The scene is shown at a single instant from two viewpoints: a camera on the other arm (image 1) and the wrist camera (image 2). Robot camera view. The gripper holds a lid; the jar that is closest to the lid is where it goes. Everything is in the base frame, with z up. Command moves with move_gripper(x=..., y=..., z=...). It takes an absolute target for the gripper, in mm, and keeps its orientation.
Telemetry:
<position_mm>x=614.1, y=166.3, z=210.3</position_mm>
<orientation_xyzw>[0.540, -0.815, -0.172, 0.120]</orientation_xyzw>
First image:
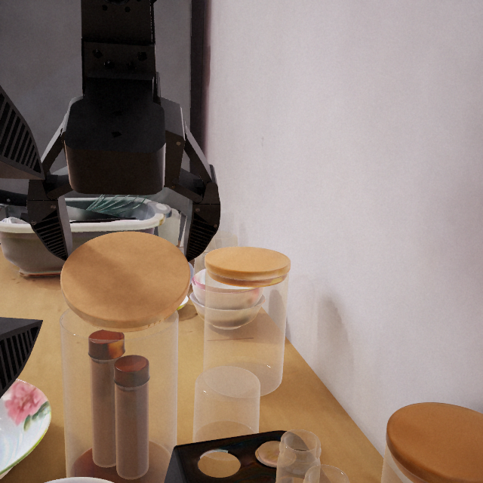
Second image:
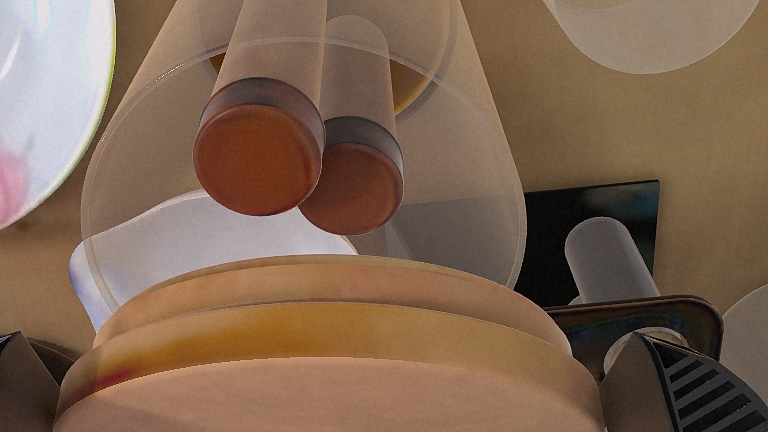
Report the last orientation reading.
[0.540, -0.815, -0.172, 0.120]

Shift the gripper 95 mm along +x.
move_gripper(x=709.1, y=166.3, z=210.3)
